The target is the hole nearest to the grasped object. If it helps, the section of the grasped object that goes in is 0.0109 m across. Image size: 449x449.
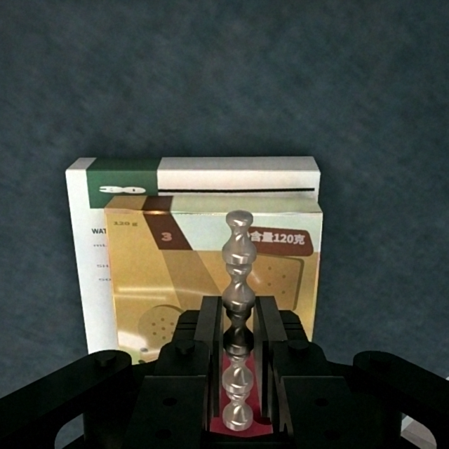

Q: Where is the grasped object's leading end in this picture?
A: (237, 420)
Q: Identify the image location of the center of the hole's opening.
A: (266, 412)
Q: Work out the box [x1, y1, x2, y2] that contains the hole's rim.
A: [250, 400, 282, 425]
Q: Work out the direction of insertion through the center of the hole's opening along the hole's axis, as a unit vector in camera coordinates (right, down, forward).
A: [0.00, 0.92, 0.39]
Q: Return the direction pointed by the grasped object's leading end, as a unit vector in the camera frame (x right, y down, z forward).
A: [0.00, 0.94, 0.35]
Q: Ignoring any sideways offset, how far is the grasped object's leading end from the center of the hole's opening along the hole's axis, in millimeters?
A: 6.3 mm
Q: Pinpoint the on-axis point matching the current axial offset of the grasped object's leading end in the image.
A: (266, 399)
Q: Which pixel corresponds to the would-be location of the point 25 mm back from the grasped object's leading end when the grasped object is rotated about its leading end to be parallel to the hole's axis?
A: (238, 365)
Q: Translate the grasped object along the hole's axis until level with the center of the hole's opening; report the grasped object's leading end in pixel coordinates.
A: (237, 434)
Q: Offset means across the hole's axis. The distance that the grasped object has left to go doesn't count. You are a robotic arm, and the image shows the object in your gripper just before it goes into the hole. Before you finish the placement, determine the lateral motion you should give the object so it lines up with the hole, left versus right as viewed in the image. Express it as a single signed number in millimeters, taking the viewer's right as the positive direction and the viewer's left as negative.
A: +10.5 mm
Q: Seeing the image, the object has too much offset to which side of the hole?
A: The left
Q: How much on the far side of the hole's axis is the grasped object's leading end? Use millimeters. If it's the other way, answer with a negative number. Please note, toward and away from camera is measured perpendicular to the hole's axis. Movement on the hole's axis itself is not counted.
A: -11.2
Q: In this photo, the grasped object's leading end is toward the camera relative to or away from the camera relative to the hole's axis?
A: Toward
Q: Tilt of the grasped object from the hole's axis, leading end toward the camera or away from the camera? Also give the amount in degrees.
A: 2.5 degrees toward
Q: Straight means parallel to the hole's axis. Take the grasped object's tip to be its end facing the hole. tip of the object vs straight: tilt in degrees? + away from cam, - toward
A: -2.5°
